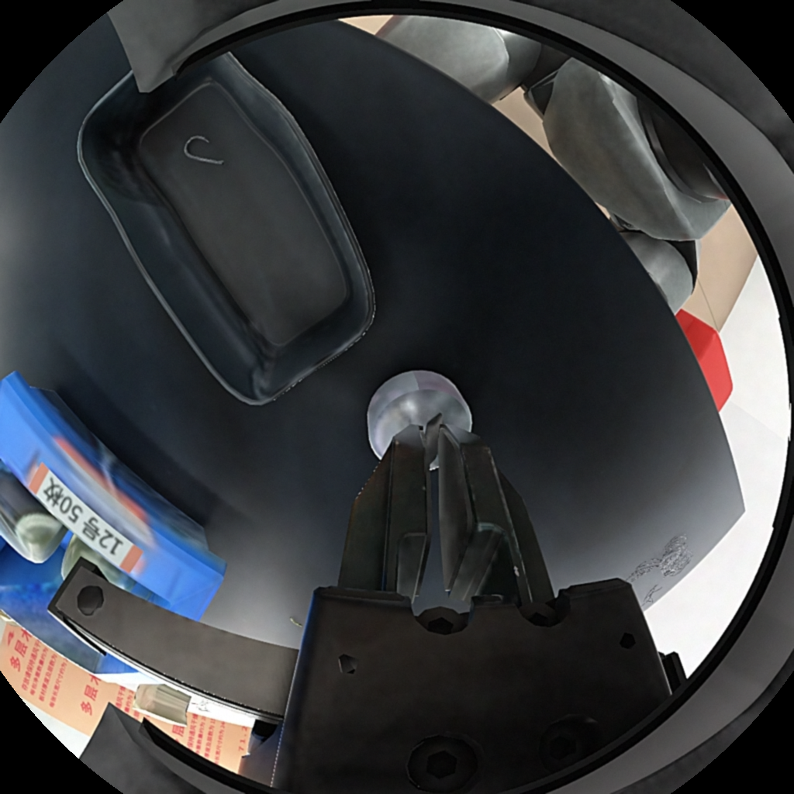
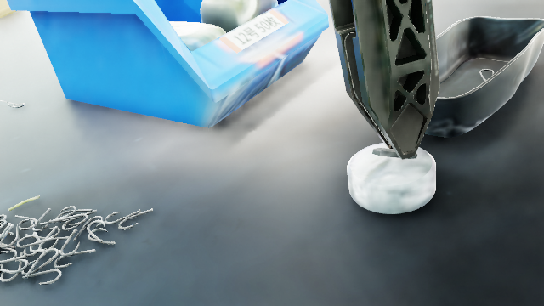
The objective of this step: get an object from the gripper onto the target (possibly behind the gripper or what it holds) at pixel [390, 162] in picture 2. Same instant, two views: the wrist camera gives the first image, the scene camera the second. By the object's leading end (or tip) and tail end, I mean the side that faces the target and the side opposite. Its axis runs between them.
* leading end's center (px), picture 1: (432, 438)
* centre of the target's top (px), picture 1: (422, 433)
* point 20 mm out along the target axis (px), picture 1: (434, 470)
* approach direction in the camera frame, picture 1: [-0.12, -0.45, 0.89]
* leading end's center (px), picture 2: (394, 155)
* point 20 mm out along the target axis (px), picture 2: (388, 120)
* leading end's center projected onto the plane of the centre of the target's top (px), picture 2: (394, 164)
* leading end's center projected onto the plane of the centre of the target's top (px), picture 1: (429, 431)
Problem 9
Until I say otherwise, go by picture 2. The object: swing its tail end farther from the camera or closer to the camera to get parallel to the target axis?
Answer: closer
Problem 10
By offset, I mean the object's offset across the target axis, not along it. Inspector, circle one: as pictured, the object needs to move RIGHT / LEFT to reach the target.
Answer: Left
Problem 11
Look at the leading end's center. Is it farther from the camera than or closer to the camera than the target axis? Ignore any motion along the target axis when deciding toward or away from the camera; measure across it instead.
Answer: closer
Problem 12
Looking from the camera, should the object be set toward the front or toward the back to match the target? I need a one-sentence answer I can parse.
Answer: It should be set toward the back.
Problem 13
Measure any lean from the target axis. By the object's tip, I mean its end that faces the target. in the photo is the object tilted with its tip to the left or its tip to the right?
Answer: left
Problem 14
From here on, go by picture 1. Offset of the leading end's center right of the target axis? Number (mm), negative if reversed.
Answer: 3
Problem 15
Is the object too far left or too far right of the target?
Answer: right
